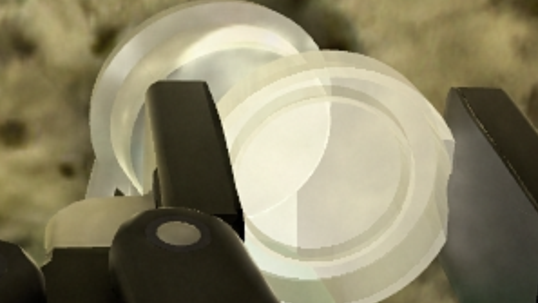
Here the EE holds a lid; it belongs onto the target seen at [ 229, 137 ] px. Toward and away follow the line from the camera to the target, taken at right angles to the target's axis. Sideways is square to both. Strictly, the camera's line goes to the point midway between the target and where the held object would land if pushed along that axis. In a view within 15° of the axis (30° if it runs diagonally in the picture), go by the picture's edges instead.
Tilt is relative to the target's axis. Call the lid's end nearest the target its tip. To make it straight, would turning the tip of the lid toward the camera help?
Yes
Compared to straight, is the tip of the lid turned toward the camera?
No
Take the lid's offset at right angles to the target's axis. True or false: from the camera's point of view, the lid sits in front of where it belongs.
False
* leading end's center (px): (316, 168)
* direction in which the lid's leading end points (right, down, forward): [-0.03, -0.33, 0.94]
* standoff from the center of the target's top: 6 mm
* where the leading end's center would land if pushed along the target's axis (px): (299, 147)
